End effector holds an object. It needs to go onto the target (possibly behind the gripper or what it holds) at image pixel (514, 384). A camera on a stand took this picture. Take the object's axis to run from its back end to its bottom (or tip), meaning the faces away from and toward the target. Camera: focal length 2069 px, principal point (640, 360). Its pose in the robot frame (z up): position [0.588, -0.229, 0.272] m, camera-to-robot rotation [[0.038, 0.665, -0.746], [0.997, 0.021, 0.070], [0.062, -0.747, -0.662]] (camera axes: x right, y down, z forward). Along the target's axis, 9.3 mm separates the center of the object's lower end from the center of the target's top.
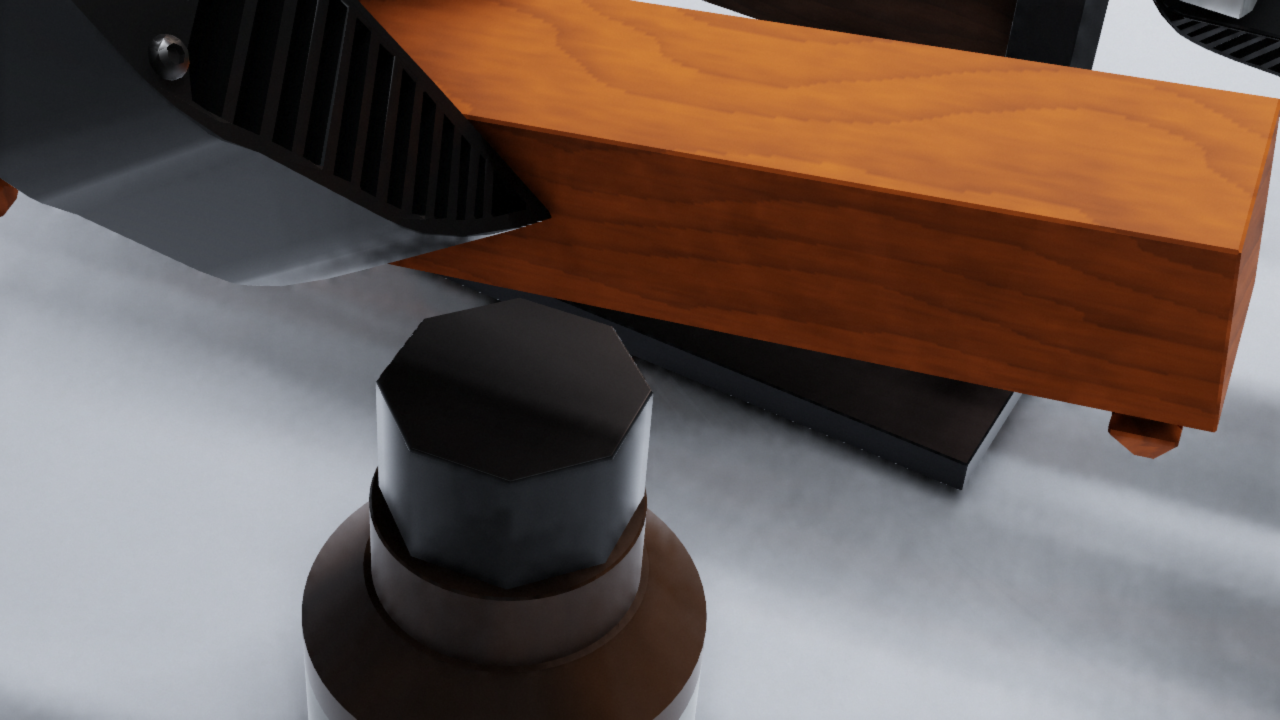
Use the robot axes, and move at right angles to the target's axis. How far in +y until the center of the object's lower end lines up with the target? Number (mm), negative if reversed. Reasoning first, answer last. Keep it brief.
Move right ≈ -0.4 mm, along [0.01, 1.00, 0.00]
Move away from the camera ≈ -1.7 mm, along [-1.00, 0.01, 0.00]
y: -0.4 × 1.0 + -1.7 × 0.01 = -0.4 mm
Answer: -0.4

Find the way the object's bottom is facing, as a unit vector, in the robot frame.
[-0.12, 0.19, -0.97]

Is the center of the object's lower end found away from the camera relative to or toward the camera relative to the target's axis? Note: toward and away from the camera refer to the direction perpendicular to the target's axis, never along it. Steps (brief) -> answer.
Bottom at (519, 314), target at (514, 384)
Gap along the axis ≈ 9.3 mm
Pushed straight on, it lands at (517, 374)
Its miss has a component of 10.0 px away from the camera
Scale that way ≈ 5.73 px/mm
Offset = 10.0 / 5.73 = 1.7 mm
Answer: Away

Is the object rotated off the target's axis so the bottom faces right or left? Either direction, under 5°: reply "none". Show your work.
Bottom at (519, 314)
30 mm back along its center line: (471, 121)
If it were straight, that would be at (526, 96)
The difference has a component of 53.8 px left
At about 9.62 px/mm, that's 53.8 / 9.62 = 5.6 mm
Its back end leans asin(5.6 / 30) = 11° that way, so its bottom points right
Answer: Right

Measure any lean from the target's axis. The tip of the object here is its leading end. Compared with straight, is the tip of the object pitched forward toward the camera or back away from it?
The tip is pitched back away from the camera.

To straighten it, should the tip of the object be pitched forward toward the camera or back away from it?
The tip should be pitched forward toward the camera.

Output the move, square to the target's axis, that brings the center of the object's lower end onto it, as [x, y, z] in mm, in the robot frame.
[1.7, -0.4, 0.0]
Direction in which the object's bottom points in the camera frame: [0.12, 0.65, 0.75]
